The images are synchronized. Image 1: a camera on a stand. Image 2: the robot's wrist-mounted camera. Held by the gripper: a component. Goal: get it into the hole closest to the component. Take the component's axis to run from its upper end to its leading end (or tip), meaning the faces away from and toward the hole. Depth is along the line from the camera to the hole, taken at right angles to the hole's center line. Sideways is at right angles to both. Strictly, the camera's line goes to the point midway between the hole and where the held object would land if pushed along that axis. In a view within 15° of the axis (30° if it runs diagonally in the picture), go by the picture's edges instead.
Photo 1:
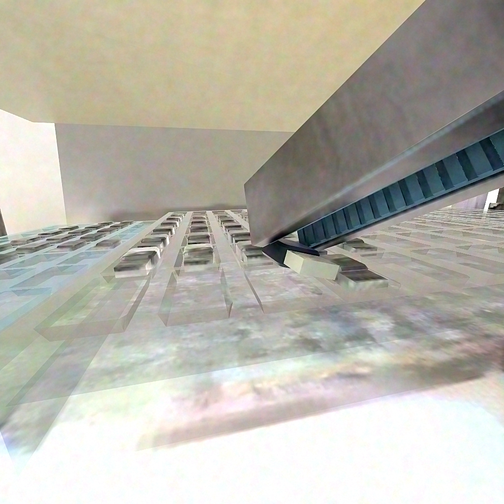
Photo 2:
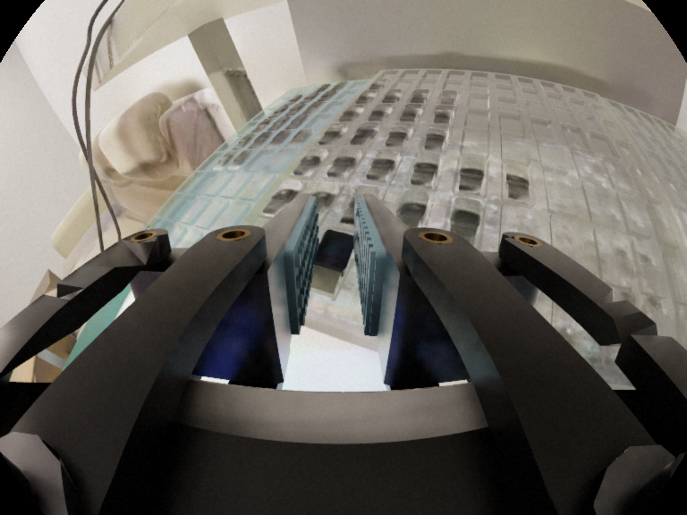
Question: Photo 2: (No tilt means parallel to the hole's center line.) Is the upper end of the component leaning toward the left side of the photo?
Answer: No
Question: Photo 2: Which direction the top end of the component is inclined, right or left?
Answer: It is inclined to the right.
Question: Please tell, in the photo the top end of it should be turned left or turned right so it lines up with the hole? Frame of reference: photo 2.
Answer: left
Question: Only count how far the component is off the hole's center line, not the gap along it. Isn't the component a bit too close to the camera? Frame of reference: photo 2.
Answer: Yes
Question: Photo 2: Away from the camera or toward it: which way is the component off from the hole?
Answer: toward
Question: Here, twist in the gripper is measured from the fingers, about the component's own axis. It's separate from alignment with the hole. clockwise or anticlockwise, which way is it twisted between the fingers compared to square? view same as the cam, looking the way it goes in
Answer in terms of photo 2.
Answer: clockwise
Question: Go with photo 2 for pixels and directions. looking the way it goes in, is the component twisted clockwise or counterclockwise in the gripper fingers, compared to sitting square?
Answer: clockwise
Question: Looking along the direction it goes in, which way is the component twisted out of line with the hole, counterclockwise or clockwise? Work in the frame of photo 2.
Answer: It's twisted 5.6° counterclockwise out of line.
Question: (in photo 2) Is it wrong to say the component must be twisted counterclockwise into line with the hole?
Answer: Yes
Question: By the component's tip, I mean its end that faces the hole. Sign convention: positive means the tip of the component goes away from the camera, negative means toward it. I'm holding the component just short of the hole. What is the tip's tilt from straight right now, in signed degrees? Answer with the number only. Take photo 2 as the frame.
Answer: 11.2
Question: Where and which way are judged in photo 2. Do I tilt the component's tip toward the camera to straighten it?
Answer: Yes.
